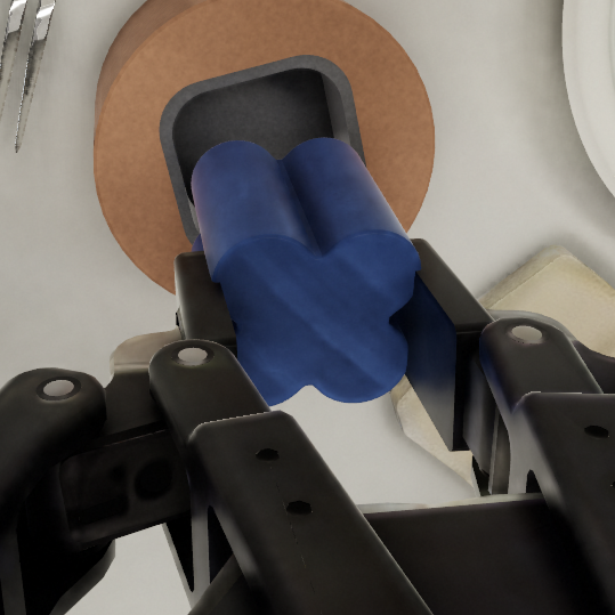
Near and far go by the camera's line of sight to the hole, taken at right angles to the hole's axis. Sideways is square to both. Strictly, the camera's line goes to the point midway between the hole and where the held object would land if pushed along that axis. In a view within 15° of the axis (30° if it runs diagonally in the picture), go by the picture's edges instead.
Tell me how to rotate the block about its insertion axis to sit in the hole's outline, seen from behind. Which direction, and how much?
Counterclockwise, 14 degrees

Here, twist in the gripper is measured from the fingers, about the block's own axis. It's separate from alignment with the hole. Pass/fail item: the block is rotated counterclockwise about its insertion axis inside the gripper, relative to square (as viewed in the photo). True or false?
False

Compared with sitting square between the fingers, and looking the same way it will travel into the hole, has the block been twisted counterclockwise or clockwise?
clockwise

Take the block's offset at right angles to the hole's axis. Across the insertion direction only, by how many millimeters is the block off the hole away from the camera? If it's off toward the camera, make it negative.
+7.7 mm

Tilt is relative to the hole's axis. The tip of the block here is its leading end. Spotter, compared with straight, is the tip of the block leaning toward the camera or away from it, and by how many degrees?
Toward the camera, 6°

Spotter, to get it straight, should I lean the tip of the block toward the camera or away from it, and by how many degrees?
Away from the camera, 6°
